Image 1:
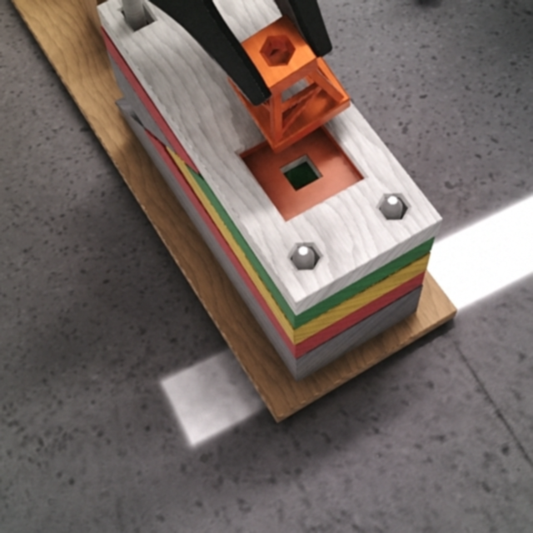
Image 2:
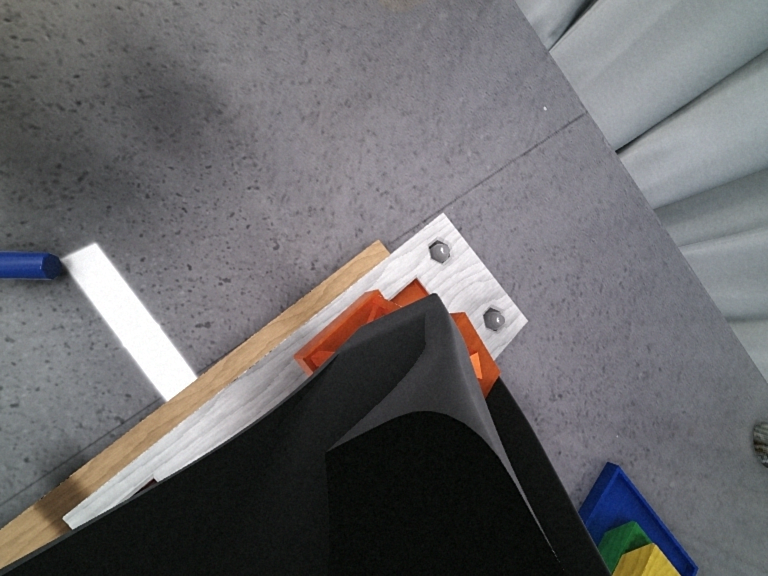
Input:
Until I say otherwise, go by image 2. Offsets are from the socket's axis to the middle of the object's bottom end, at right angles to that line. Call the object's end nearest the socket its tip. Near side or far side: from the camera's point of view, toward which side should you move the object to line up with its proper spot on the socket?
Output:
Far side
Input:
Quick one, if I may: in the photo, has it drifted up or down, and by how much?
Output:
Down, 7.5 mm
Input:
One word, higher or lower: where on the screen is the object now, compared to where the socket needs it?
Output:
lower
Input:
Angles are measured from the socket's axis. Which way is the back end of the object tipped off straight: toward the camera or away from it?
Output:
The back end is tipped away from the camera.
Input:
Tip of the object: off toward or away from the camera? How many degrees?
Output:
Toward, 17.0°
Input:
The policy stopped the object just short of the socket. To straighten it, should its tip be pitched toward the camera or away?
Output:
Its tip should be pitched away from the camera.
